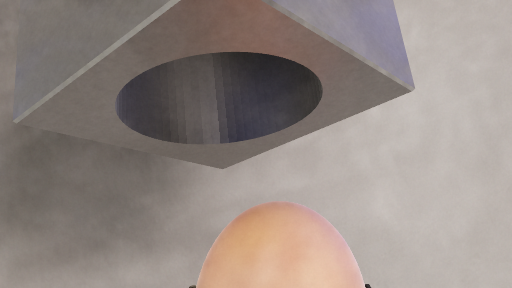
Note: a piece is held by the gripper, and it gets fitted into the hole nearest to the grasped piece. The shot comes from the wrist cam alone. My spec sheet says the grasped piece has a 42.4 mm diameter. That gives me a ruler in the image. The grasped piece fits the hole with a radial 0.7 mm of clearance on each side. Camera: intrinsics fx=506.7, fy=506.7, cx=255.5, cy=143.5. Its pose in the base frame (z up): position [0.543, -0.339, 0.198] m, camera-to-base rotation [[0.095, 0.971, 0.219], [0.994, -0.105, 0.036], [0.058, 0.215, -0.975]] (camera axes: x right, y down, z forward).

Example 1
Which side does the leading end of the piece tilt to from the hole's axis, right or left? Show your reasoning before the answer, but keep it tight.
Leading end at (279, 202)
20 mm back along its center line: (280, 282)
If it were straight, that would be at (289, 281)
The difference has a component of 9.3 px left
At about 4.06 px/mm, that's 9.3 / 4.06 = 2.3 mm
Its tail end leans asin(2.3 / 20) = 7° that way, so its leading end points right
So: Right
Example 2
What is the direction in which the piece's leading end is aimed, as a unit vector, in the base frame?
[-0.83, 0.11, -0.55]
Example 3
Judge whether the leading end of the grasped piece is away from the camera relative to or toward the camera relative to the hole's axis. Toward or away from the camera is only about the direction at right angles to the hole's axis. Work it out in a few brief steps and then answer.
Leading end at (279, 202), hole at (221, 106)
Gap along the axis ≈ 15.0 mm
Pushed straight in, it lands at (272, 149)
Its miss has a component of 47.6 px away from the camera
Scale that way ≈ 1.57 px/mm
Offset = 47.6 / 1.57 = 30.3 mm
So: Away
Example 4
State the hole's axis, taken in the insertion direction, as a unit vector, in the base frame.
[-0.83, 0.00, -0.55]
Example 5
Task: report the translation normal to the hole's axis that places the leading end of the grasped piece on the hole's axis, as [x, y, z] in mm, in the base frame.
[-16.5, -11.8, 25.0]
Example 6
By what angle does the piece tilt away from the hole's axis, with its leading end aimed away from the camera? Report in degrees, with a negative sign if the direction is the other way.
0
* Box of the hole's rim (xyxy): [115, 52, 322, 144]
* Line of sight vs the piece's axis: 76°
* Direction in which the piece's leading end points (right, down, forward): [0.00, -0.93, 0.36]
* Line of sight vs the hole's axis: 65°
